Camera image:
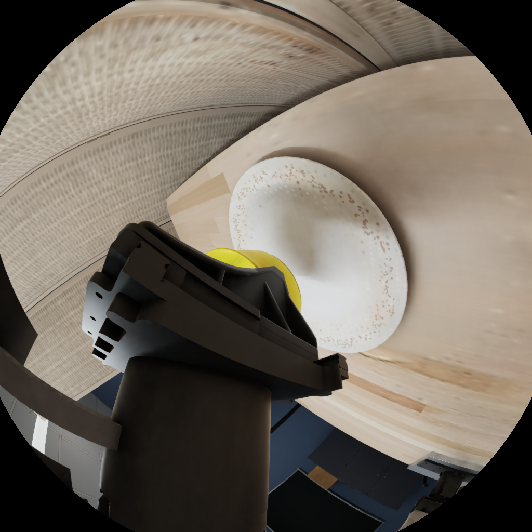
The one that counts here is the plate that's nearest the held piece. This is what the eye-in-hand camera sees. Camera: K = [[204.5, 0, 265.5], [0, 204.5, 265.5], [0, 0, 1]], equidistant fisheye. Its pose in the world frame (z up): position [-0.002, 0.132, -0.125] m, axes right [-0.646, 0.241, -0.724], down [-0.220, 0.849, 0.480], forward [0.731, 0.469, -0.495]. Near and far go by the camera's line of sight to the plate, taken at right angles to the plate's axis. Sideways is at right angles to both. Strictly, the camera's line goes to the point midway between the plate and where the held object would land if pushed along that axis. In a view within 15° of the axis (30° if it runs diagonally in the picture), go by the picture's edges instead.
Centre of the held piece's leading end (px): [262, 294]
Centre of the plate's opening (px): [295, 273]
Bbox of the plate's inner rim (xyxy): [233, 167, 398, 350]
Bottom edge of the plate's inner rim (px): [352, 350]
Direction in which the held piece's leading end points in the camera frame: [0.61, -0.23, 0.76]
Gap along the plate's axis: 48 mm
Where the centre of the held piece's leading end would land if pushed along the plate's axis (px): [293, 272]
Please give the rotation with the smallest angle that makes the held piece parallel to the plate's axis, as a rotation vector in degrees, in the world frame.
[-18, 12, 0]
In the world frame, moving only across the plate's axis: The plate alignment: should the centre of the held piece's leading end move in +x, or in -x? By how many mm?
-x, 4 mm
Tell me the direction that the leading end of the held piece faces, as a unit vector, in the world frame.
[0.21, 0.31, -0.93]
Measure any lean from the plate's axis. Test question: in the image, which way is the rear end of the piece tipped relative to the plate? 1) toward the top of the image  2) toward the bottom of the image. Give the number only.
1
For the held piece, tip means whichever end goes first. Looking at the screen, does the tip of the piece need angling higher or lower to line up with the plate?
Higher
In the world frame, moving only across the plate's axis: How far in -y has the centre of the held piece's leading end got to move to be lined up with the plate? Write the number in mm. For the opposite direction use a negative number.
-1
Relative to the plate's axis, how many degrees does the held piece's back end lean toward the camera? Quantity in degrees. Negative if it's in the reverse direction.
21
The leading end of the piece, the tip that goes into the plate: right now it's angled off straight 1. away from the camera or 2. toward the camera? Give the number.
1
